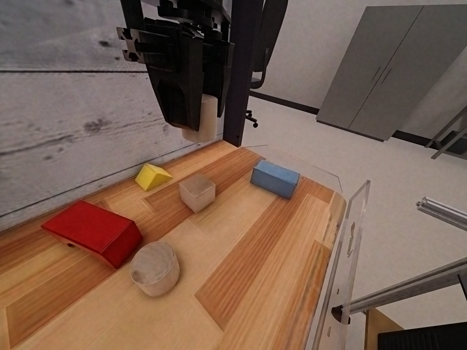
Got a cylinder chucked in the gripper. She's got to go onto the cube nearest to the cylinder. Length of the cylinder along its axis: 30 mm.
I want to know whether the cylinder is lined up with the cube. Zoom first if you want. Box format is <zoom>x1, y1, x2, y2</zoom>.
<zoom>160, 110, 260, 210</zoom>
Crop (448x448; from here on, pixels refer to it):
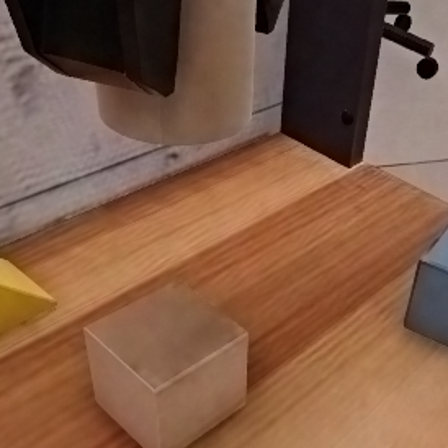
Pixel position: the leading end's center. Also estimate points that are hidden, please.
(176, 111)
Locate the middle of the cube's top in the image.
(166, 328)
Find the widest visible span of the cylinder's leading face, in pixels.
153
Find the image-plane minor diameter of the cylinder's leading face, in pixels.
64
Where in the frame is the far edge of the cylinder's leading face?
(174, 81)
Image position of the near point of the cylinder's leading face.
(179, 146)
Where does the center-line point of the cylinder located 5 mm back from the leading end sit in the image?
(175, 86)
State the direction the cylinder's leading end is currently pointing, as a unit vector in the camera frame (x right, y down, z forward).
[-0.11, 0.77, 0.63]
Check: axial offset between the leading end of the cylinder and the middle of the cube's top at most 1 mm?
No
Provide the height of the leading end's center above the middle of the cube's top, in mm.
60.7
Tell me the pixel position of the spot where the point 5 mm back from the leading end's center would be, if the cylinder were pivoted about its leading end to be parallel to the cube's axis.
(175, 86)
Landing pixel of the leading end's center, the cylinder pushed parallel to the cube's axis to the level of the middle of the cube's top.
(185, 337)
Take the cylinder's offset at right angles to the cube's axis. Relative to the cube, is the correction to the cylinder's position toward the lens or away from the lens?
Away from the lens
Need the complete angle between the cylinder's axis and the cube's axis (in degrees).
1
